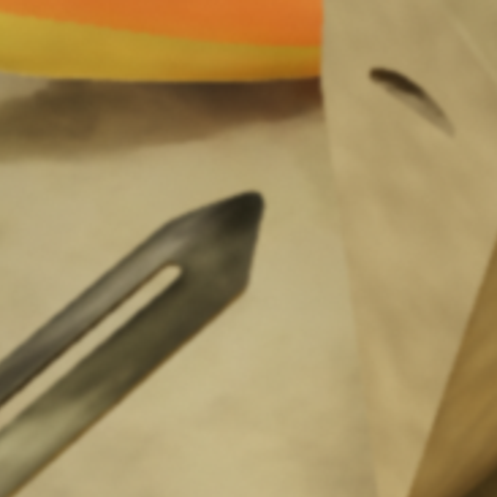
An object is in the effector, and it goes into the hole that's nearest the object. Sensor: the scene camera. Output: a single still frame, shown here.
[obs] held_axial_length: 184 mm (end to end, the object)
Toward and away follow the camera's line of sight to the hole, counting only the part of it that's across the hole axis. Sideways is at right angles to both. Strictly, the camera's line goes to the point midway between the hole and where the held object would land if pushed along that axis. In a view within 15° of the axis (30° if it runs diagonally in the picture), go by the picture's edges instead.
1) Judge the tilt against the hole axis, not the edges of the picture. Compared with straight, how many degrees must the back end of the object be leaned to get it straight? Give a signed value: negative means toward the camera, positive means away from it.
-10°
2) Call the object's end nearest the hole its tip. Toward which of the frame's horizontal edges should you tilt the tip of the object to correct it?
Toward the bottom edge
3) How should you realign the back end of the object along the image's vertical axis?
Tilt it up
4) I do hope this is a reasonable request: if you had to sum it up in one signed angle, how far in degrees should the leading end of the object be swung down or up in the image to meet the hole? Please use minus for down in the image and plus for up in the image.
-8°
